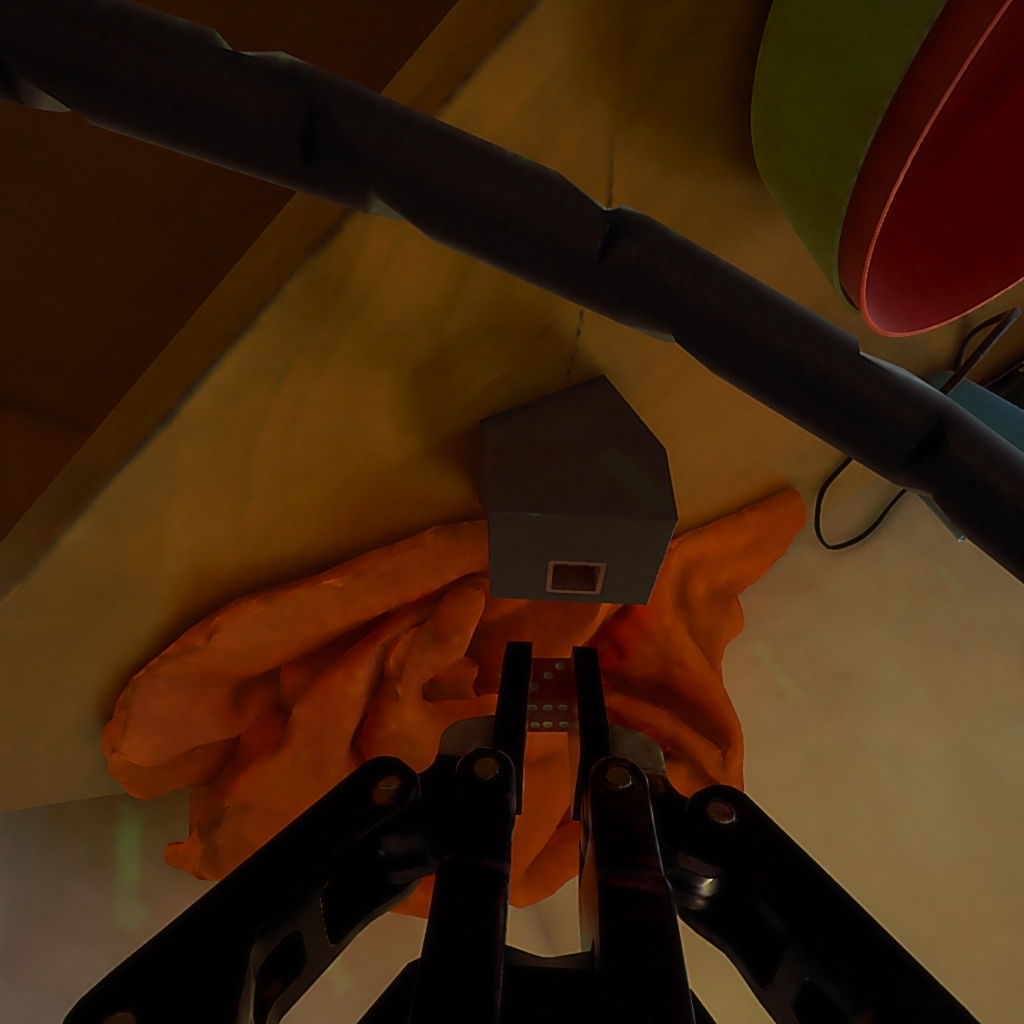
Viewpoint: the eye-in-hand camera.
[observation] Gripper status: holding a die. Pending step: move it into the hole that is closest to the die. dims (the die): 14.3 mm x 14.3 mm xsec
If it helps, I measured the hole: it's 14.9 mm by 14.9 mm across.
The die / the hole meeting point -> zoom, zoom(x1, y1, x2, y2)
zoom(460, 530, 730, 800)
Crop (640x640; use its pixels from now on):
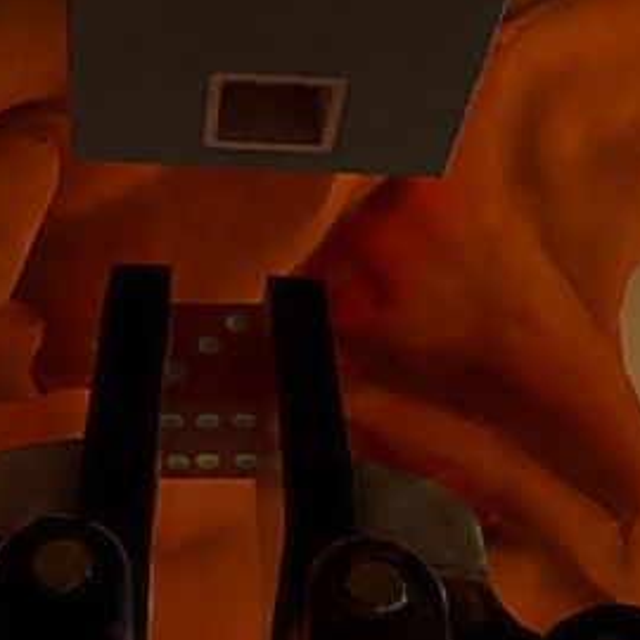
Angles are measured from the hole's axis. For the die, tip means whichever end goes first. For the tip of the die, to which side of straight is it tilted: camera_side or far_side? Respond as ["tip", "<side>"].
["tip", "far_side"]
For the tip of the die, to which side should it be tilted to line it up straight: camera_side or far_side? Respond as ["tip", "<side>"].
["tip", "camera_side"]
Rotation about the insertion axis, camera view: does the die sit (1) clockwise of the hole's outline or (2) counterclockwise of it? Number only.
2
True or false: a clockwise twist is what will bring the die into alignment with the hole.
True
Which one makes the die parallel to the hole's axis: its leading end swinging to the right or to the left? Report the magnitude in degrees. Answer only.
0°
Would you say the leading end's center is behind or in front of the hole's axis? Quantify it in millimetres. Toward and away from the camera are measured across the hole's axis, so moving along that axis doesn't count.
3.0 mm in front
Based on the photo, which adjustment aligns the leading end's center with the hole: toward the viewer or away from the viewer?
away
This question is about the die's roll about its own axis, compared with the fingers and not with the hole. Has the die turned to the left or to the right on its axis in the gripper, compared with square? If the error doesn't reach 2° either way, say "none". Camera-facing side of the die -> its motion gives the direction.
left
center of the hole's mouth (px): (273, 114)
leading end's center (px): (210, 341)
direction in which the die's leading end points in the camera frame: [0.06, -0.57, 0.82]
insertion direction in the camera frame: [0.05, -0.76, 0.64]
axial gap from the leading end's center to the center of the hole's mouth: 34.4 mm
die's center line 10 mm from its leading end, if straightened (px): (209, 423)
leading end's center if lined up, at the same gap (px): (279, 352)
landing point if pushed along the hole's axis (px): (212, 101)
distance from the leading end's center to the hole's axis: 8.8 mm
